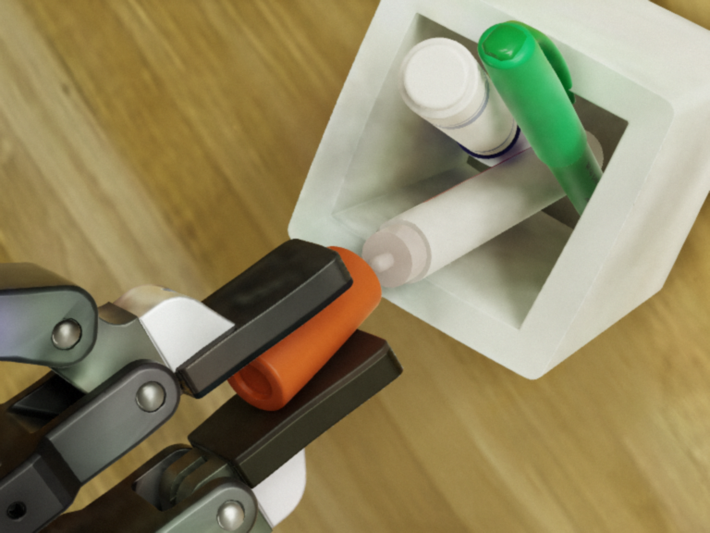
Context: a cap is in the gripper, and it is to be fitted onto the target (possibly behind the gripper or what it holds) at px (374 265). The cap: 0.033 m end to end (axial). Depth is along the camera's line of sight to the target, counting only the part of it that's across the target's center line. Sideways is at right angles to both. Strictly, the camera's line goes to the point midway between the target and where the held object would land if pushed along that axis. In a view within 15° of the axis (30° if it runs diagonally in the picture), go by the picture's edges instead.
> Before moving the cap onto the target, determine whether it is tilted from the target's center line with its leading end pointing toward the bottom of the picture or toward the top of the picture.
Up

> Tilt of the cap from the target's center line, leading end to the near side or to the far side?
Near side

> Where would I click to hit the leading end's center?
[348, 278]

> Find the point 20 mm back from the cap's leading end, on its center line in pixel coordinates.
[291, 339]

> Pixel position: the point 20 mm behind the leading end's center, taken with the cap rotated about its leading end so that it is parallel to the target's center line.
[302, 299]

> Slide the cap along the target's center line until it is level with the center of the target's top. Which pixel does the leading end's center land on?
[374, 266]
